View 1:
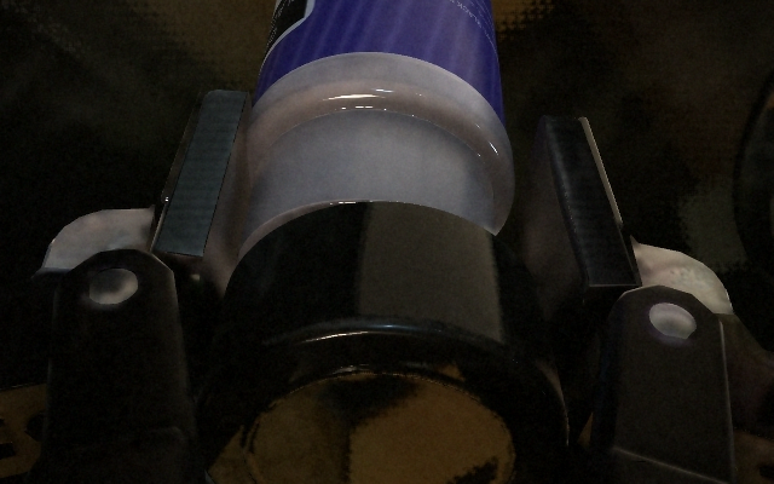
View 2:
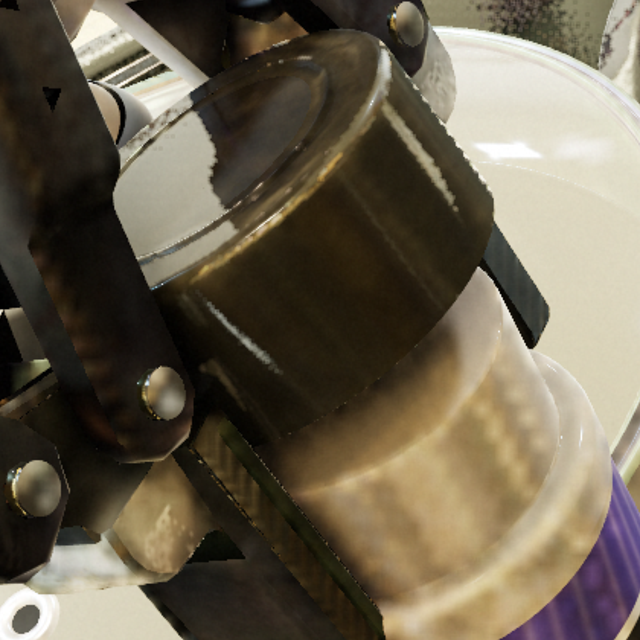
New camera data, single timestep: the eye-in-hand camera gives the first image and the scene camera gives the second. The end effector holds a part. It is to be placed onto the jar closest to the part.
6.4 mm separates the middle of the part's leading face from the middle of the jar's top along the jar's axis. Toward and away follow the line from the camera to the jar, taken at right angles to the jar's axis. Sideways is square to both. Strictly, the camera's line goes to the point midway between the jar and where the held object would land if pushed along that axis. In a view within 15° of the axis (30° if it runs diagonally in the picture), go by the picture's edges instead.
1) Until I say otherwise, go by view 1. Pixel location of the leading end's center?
(382, 330)

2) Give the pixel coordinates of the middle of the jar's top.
(366, 292)

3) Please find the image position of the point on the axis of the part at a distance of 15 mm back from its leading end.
(380, 418)

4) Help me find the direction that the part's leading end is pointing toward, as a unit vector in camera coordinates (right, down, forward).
[0.01, -0.62, 0.78]

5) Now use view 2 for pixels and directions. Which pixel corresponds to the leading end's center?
(322, 305)

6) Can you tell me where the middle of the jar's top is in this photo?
(338, 363)

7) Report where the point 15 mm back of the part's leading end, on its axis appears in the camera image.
(239, 203)

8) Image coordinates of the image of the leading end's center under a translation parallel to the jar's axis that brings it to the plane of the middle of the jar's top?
(346, 347)

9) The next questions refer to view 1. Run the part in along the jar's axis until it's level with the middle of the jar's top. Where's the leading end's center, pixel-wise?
(384, 292)

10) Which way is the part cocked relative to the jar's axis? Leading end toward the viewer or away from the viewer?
Away

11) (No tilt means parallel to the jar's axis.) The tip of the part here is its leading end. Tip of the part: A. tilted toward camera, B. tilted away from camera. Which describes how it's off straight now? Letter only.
B

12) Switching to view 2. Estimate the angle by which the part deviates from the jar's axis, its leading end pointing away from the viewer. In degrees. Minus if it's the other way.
-9

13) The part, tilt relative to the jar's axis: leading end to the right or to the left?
Right

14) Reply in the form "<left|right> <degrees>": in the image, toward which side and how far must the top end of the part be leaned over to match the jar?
right 8
